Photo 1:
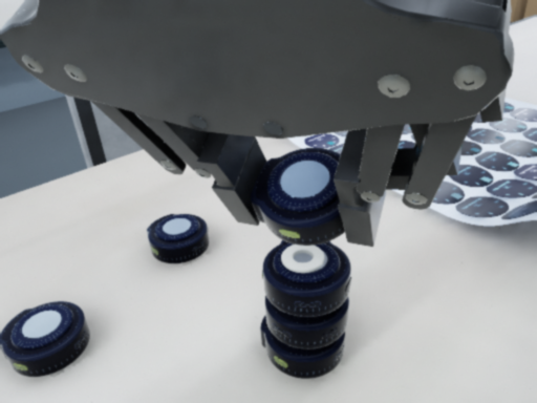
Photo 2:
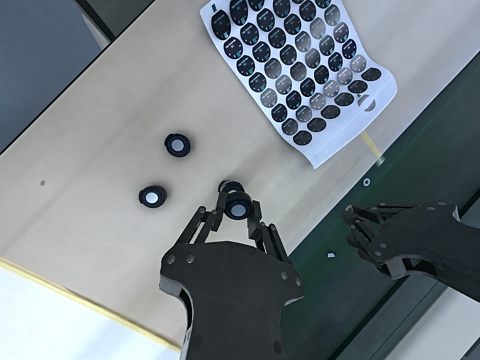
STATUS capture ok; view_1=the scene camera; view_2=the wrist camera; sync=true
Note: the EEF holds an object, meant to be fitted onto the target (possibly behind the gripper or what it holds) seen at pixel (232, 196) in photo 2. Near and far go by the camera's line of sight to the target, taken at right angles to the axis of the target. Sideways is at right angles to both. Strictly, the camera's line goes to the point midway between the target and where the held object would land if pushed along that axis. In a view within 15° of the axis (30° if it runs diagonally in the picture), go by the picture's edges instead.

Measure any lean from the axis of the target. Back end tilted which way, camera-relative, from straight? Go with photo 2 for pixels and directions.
Away from the camera.
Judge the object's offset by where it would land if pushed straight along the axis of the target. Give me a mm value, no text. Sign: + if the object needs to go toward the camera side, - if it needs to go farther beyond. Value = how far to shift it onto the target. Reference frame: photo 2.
2.1
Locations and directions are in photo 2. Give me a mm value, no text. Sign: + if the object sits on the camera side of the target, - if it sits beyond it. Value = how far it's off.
-2.1
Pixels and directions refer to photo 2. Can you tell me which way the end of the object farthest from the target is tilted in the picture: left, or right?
Left
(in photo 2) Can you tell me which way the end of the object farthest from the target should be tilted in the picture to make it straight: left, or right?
Right
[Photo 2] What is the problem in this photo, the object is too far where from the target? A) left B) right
B
